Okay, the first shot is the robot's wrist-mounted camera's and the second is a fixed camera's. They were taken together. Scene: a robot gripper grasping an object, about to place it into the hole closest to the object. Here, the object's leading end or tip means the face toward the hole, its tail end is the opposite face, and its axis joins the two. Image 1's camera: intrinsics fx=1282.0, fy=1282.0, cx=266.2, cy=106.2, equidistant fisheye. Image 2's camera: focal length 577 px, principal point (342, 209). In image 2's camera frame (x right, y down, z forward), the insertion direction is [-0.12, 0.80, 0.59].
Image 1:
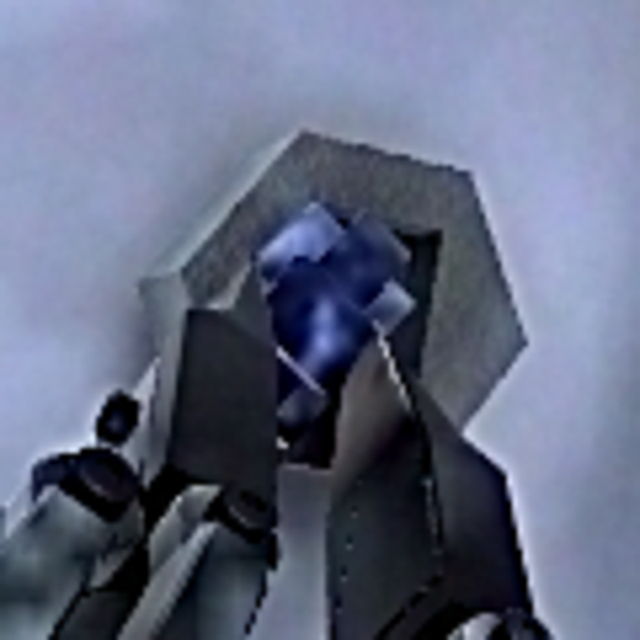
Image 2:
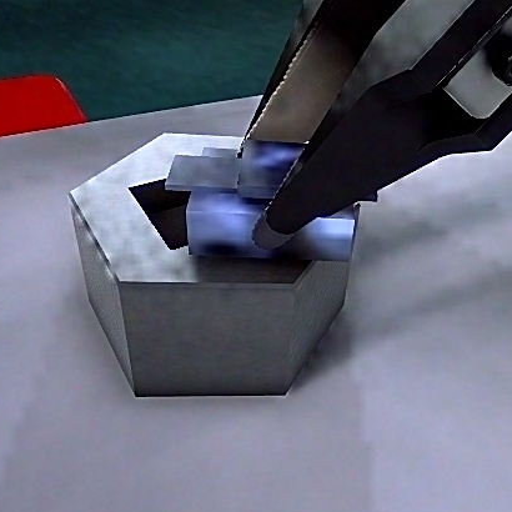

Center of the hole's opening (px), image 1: (364, 310)

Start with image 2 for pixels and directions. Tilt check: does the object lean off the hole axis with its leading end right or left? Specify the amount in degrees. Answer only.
Right, 1°
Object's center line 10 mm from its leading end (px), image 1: (307, 323)

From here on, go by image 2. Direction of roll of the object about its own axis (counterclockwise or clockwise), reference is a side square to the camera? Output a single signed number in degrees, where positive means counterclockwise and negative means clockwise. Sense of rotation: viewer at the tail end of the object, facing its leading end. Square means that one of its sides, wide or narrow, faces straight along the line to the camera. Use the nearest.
-1
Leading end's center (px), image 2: (272, 222)

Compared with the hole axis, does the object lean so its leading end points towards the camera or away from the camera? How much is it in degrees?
0°
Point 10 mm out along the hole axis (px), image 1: (393, 306)

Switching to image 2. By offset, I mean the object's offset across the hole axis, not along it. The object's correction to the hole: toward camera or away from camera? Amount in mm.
Away from camera, 7.9 mm.

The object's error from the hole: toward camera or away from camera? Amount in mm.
Toward camera, 7.9 mm.
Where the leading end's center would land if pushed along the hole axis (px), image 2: (272, 224)
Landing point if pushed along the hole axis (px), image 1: (280, 326)
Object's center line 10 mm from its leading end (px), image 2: (274, 175)
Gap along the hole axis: 0.4 mm

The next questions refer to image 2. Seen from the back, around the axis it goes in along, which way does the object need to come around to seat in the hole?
Counterclockwise
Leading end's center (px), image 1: (281, 326)
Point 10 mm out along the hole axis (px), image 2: (218, 150)

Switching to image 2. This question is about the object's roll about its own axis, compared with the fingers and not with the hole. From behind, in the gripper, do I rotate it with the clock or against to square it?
against

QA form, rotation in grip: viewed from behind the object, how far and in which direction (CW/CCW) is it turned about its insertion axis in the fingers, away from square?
17° CW
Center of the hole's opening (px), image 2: (219, 197)
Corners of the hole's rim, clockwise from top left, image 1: (314, 200), (442, 231), (412, 417), (280, 393)
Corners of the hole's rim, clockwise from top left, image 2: (127, 187), (257, 155), (309, 206), (170, 250)

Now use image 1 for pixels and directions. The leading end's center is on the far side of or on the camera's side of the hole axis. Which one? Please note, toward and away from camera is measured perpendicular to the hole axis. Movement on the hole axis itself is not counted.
Camera's side

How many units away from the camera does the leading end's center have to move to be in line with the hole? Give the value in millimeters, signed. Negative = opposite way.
12.4
